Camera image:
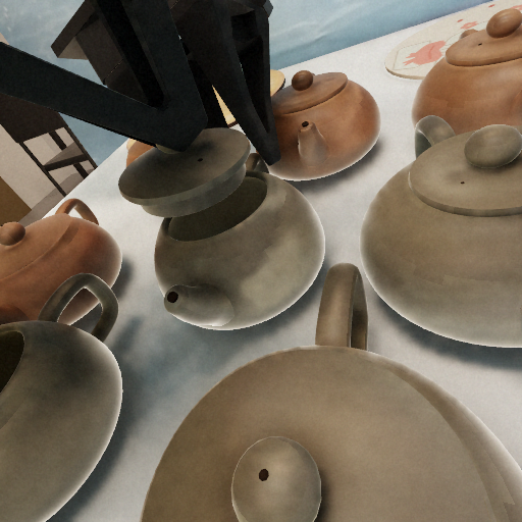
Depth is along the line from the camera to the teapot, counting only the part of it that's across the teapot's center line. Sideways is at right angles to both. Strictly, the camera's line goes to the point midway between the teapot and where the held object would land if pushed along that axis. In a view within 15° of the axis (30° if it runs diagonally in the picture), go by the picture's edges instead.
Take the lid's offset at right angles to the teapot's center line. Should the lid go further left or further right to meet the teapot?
right
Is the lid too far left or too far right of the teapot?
left
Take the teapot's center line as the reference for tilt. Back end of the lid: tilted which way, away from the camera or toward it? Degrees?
Toward the camera, 3.6°
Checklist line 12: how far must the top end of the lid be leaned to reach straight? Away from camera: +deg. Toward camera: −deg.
3.6°
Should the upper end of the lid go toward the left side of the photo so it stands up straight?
Yes
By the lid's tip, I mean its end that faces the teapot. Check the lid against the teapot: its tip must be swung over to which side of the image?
Right
